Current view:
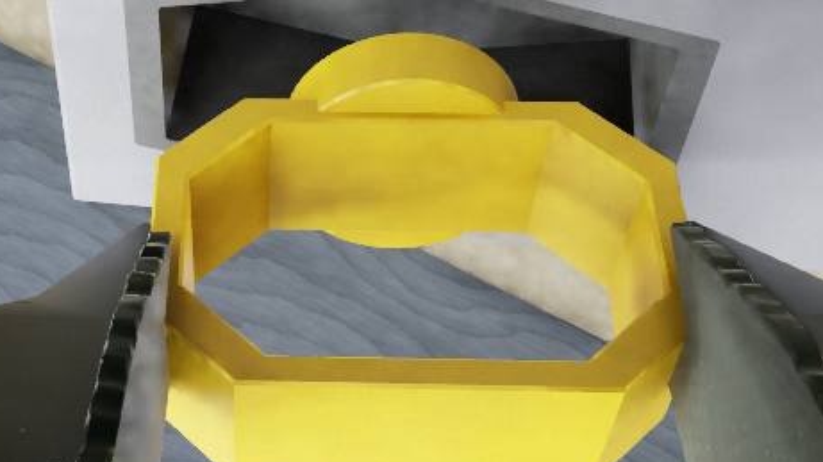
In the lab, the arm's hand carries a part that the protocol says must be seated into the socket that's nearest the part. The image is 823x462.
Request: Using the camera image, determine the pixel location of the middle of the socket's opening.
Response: x=405, y=97

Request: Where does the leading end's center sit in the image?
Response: x=400, y=122

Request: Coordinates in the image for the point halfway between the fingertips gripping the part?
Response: x=407, y=245

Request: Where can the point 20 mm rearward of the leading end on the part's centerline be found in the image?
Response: x=409, y=271

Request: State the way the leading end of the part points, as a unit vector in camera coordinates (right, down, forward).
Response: [0.04, -0.82, 0.57]

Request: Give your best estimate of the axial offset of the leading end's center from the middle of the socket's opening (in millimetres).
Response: 3.6

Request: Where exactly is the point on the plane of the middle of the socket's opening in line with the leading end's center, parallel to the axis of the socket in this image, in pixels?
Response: x=402, y=98

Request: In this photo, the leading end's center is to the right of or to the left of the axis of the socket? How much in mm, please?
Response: 0.3 mm left

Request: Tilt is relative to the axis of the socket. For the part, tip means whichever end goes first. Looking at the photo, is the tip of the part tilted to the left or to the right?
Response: To the left.

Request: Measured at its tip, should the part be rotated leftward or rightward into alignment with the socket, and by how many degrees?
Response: Rightward, 5.8°

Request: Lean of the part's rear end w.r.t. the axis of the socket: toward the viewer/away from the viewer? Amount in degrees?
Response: 0.9 deg away

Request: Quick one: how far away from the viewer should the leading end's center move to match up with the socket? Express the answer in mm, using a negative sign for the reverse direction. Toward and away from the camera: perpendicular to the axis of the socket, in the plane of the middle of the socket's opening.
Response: -0.2
